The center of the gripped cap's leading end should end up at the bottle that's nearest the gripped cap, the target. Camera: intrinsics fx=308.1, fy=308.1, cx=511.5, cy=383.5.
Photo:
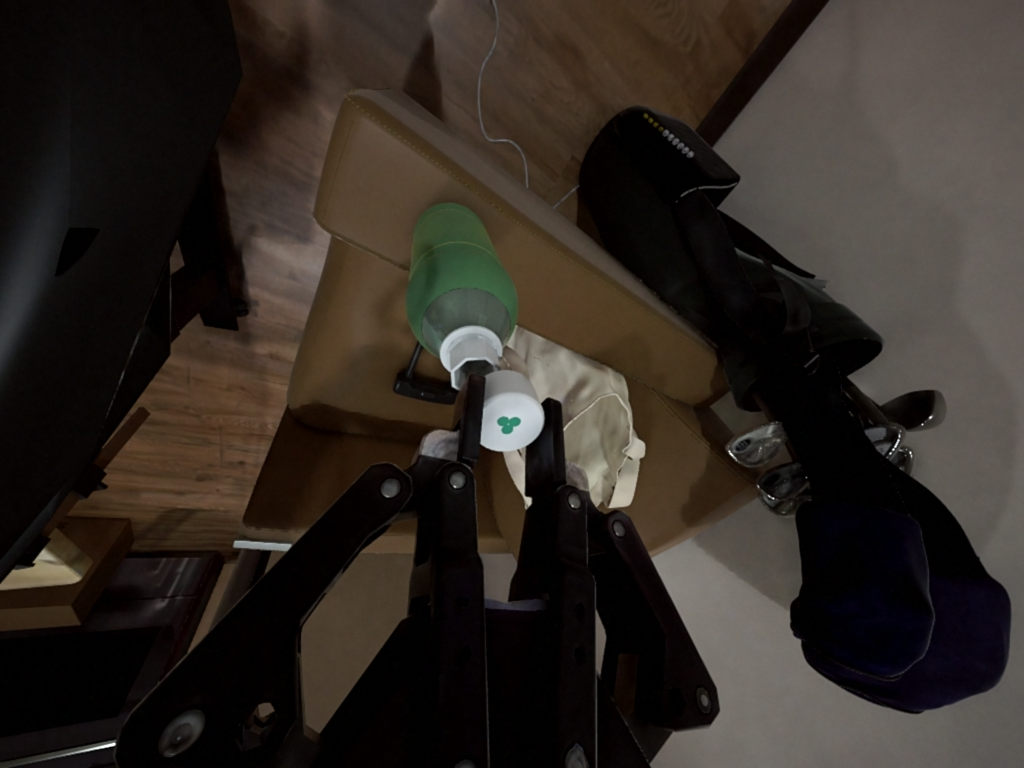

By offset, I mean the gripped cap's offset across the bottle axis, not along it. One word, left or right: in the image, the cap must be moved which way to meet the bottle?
left
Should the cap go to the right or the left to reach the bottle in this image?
The left
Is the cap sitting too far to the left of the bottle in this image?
No
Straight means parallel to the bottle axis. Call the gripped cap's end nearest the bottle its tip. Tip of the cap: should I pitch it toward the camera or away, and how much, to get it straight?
Toward, 11°
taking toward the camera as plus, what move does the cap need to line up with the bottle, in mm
+4 mm
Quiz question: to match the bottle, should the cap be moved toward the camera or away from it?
Toward it
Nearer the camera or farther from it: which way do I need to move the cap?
Nearer the camera.
